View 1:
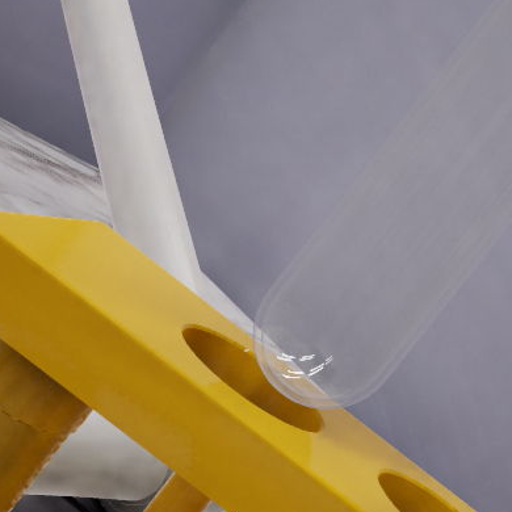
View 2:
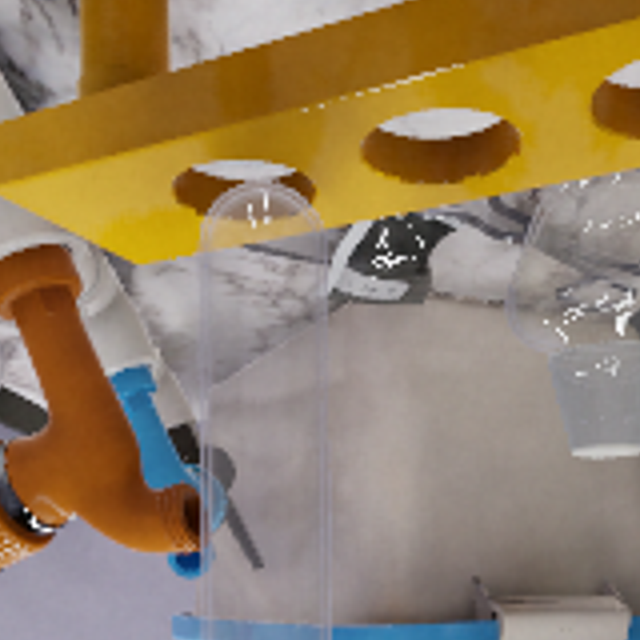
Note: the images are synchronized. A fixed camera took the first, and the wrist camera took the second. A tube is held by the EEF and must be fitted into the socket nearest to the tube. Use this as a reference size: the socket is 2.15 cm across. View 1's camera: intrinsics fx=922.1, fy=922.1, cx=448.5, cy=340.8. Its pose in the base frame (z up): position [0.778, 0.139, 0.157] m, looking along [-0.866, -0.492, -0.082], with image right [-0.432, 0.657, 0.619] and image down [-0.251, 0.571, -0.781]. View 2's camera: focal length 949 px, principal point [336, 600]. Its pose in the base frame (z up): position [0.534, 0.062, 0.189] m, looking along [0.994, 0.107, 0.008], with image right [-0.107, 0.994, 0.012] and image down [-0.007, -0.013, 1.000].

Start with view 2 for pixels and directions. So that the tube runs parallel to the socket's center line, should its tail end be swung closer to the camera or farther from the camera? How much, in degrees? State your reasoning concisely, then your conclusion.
If it were straight, the tube would be seen about 67° from end-on
It's seen about 66° from end-on
Its tail end leans 67 - 66 = 1° closer to the camera, so its leading end points farther from the camera
=> farther, 1 deg
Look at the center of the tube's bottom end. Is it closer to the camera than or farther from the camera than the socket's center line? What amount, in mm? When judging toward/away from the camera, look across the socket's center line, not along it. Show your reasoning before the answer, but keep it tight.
View 2: leading end at [262, 186], socket at [244, 193]
View 1: leading end at [283, 392], socket at [254, 377]
Let g be the gap along the axis, d the offset away from view 2's camera, and s the offset to the right in view 2
s ≈ 2.7 mm
In view 2 it looks -1.0 mm out along the axis: 0.92 g + 0.39 d = -1.0
In view 1 it looks 0.6 mm out along the axis: 0.97 g - 0.19 d - 0.14 s = 0.6
Solving: g = 0.3 mm, d = -3.4 mm
=> closer, 3.4 mm
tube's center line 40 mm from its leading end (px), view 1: [469, 155]
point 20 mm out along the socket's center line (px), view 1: [347, 258]
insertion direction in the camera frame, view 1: [-0.62, 0.78, 0.08]
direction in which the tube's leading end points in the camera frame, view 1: [-0.62, 0.78, 0.07]
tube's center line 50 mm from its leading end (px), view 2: [266, 516]
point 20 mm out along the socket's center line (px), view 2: [246, 322]
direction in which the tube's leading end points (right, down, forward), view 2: [-0.01, -1.00, 0.00]
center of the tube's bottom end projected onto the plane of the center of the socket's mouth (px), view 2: [262, 184]
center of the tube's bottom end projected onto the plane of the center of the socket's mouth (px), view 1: [281, 394]
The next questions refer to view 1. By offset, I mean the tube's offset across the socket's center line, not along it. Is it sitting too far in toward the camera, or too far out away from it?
Too far out away from it
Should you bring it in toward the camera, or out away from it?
In toward the camera
